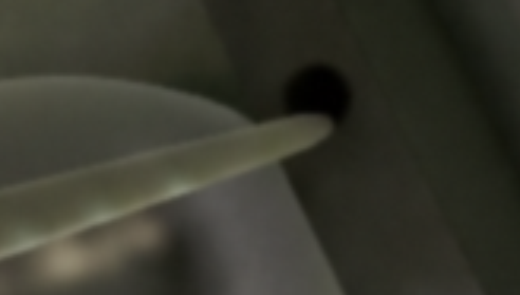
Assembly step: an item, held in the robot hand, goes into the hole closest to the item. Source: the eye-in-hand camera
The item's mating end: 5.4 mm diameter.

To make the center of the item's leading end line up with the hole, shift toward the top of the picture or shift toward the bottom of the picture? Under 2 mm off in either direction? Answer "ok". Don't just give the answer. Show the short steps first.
Leading end at (326, 124), hole at (317, 97)
Gap along the axis ≈ 2.3 mm
Pushed straight in, it lands at (331, 124)
Its miss has a component of 27.3 px toward the bottom of the picture
Scale that way ≈ 6.26 px/mm
Offset = 27.3 / 6.26 = 4.4 mm
So: up
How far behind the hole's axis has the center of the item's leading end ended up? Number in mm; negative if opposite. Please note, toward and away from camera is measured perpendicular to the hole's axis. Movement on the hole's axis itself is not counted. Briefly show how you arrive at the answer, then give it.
Leading end at (326, 124), hole at (317, 97)
Gap along the axis ≈ 2.3 mm
Pushed straight in, it lands at (331, 124)
Its miss has a component of 12.0 px toward the viewer
Scale that way ≈ 6.16 px/mm
Offset = 12.0 / 6.16 = 1.9 mm
So: -1.9
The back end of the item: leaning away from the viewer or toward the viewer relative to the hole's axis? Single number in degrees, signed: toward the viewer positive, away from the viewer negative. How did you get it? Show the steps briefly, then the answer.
If it were straight, the item would be seen about 19° from end-on
It's seen about 12° from end-on
Its back end leans 19 - 12 = 7° toward the viewer, so its leading end points away from the viewer
So: 7
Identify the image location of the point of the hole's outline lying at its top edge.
(315, 67)
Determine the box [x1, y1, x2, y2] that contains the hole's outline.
[287, 67, 347, 127]
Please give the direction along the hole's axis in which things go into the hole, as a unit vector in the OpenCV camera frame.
[0.57, -0.05, 0.82]
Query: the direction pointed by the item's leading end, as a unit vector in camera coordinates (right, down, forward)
[0.47, -0.09, 0.88]
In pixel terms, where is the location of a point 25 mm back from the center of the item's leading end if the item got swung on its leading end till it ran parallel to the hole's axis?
(270, 129)
